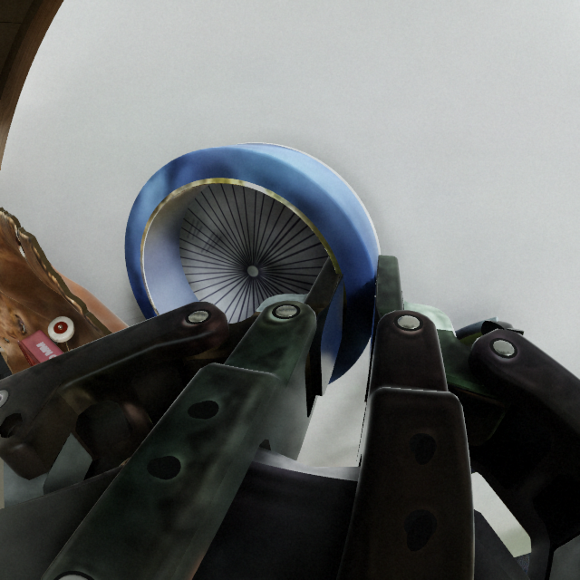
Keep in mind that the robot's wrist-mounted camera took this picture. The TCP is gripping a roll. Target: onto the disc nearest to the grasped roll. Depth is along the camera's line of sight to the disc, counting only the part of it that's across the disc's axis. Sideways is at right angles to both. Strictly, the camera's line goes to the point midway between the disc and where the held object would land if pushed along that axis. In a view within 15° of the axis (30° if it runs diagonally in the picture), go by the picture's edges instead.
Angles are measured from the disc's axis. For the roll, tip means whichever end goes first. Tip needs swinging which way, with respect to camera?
Away from the camera.
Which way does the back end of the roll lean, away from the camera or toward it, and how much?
Away from the camera, 2 degrees.
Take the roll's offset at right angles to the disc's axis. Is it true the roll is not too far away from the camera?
Yes
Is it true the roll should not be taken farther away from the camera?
No
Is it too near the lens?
Yes
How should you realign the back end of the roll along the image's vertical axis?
Tilt it up
